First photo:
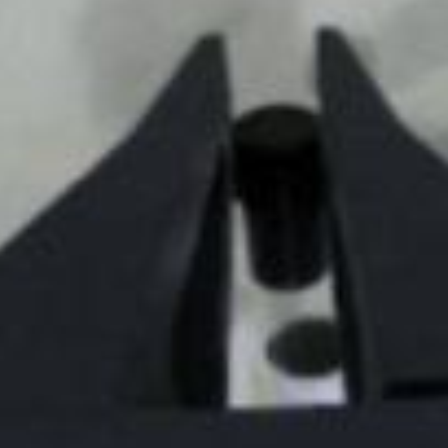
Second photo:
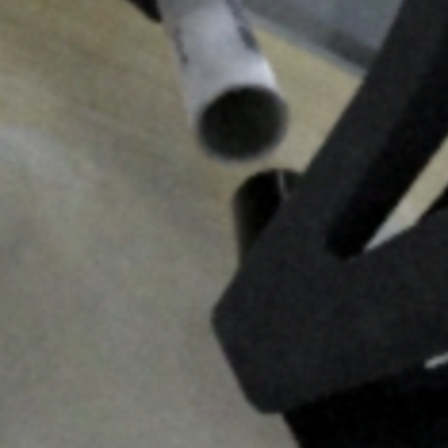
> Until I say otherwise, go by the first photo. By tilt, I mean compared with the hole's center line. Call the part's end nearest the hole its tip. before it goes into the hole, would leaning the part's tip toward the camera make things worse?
yes
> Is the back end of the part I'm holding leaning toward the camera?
No.
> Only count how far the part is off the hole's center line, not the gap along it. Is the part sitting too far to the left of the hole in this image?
Yes
